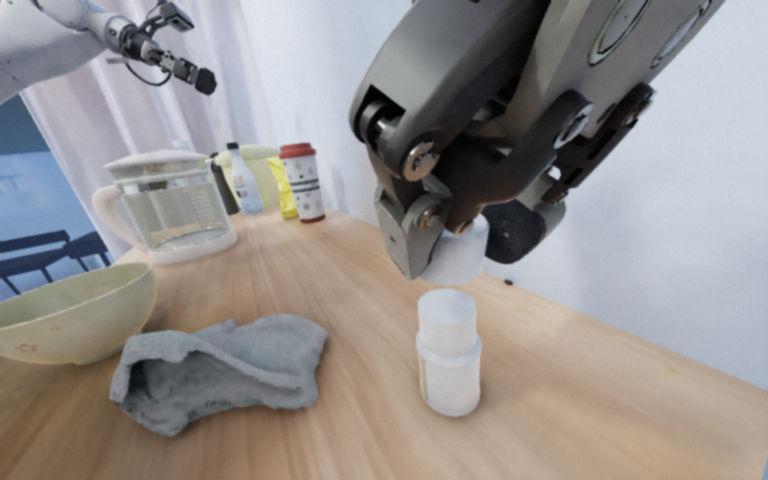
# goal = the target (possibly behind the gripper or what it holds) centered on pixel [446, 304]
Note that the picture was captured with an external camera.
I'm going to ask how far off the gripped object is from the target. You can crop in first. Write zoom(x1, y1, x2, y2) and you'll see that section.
zoom(350, 200, 530, 380)
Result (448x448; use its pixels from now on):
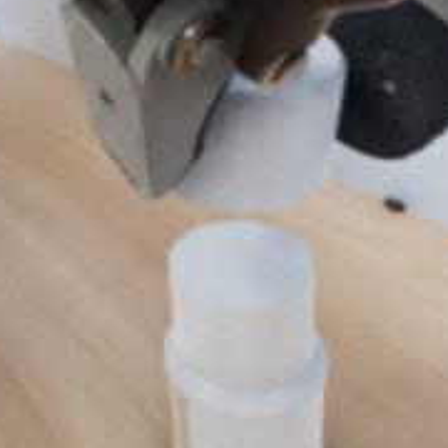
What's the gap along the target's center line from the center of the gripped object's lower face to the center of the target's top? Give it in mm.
29 mm
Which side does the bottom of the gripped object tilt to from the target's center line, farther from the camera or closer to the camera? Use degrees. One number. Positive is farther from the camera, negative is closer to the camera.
8
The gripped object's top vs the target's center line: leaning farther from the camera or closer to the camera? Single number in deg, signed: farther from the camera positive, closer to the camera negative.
-8
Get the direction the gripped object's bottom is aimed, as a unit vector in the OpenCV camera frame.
[0.06, 0.87, 0.49]
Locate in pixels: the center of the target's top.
(239, 259)
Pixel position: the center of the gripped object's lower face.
(233, 154)
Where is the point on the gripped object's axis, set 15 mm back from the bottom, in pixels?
(238, 90)
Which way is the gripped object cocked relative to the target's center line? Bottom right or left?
left
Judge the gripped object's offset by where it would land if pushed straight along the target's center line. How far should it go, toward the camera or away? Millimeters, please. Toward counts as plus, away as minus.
-4 mm
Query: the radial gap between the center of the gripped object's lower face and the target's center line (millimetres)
4 mm
